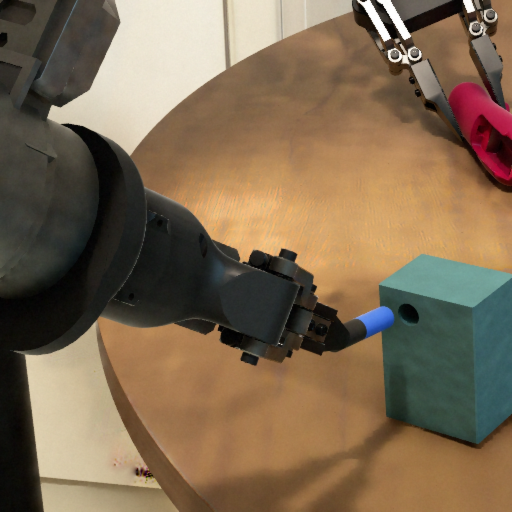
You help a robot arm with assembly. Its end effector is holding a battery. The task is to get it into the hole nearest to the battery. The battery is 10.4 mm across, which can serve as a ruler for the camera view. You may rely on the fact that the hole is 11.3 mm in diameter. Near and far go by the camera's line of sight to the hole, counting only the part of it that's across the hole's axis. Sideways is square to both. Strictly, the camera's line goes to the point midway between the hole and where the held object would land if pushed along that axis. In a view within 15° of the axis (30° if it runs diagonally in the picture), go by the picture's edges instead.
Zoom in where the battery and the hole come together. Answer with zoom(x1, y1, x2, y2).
zoom(330, 270, 430, 370)
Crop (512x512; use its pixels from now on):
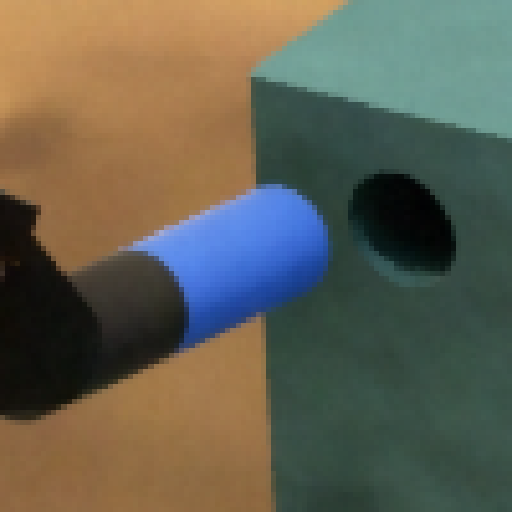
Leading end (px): (288, 237)
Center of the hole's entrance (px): (401, 229)
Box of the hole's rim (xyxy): [348, 172, 454, 287]
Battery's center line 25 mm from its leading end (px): (134, 308)
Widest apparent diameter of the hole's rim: 126 px
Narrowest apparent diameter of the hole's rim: 93 px
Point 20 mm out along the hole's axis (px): (278, 320)
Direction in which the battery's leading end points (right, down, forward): [0.60, -0.22, 0.77]
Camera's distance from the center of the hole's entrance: 72.8 cm
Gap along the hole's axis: 7.9 mm
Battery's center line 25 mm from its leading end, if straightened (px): (131, 352)
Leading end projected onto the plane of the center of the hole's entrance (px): (337, 202)
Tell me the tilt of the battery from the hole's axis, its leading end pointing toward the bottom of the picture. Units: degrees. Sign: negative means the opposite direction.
7
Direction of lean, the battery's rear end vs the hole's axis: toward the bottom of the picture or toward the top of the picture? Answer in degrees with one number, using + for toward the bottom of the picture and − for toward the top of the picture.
-7
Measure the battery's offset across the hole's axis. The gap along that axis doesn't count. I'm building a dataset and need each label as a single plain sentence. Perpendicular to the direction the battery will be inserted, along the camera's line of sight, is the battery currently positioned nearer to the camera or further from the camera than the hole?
It is positioned further from the camera.
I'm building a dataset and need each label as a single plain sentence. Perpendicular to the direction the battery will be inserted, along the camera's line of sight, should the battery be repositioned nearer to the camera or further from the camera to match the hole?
It should be repositioned nearer to the camera.
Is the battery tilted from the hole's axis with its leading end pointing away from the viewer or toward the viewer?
Away
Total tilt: 10°
